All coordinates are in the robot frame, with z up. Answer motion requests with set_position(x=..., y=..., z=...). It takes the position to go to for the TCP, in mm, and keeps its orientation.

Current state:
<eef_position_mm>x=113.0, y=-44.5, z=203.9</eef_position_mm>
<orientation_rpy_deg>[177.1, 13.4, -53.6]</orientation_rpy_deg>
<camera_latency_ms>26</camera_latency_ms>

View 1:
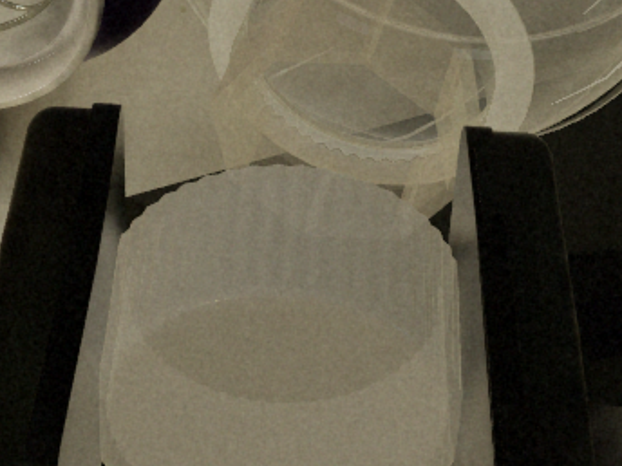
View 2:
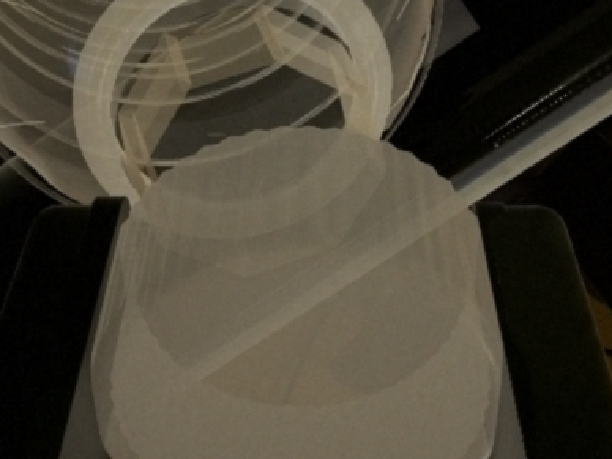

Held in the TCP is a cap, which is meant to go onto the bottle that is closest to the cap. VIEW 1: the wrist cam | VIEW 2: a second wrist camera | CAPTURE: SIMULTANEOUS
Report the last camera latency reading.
26 ms
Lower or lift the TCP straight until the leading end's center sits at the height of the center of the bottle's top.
set_position(x=113.0, y=-44.5, z=185.7)
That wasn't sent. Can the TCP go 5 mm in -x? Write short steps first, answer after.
Now at x=113.0, y=-44.5, z=203.9
Move by x=-5.0, y=0.0, z=0.0
x: 113.0 - 5.0 = 108.0
y: -44.5 + 0.0 = -44.5
z: 203.9 + 0.0 = 203.9
Answer: set_position(x=108.0, y=-44.5, z=203.9)
